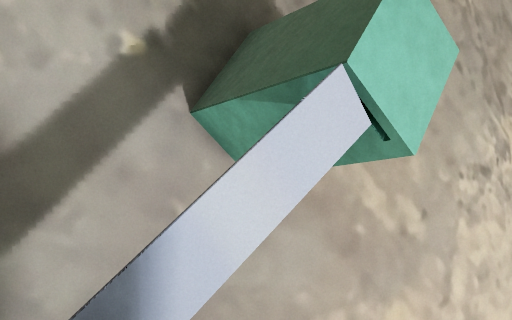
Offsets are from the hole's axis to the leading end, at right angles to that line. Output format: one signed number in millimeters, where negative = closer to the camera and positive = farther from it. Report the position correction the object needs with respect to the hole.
10.4

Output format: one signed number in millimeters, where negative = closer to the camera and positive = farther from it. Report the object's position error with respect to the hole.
-10.4

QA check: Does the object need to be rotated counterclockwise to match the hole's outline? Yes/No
Yes

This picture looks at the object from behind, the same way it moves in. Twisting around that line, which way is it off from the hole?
Clockwise.

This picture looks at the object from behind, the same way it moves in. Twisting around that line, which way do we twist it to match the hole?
Counterclockwise.

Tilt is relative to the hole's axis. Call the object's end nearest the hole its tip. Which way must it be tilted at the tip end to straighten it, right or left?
left

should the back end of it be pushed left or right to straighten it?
right

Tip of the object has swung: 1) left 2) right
2

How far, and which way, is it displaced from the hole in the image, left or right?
5.6 mm left
